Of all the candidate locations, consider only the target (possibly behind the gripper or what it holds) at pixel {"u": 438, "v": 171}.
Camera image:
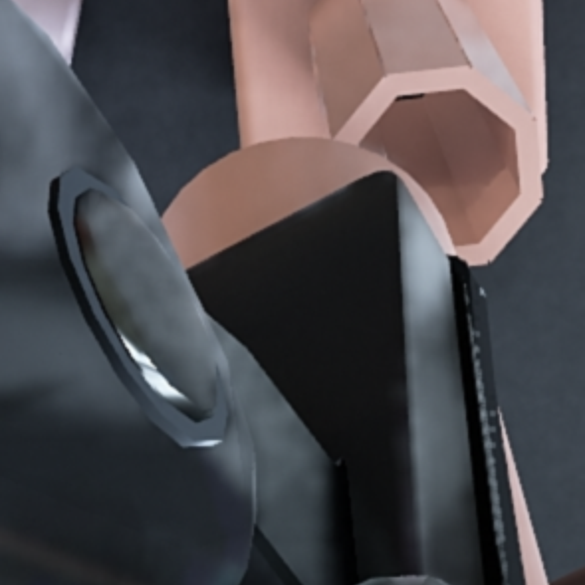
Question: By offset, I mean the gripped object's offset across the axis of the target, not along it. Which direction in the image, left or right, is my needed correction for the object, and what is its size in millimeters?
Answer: Right, 9.5 mm
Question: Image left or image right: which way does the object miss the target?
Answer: Image left
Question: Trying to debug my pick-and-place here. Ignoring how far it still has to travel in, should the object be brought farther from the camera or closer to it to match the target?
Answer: Closer
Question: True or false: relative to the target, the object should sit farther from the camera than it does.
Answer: False
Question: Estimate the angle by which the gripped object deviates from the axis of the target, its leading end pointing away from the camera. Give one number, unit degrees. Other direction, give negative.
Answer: -6.0
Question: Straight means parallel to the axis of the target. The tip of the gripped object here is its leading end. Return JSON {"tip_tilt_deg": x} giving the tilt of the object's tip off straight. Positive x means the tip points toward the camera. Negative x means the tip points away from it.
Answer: {"tip_tilt_deg": 6.0}
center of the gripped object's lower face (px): [302, 284]
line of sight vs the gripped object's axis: 23.1°
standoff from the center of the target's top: 11.3 mm
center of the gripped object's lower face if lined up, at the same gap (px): [456, 219]
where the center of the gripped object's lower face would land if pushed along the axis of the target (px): [296, 231]
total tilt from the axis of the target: 6.0°
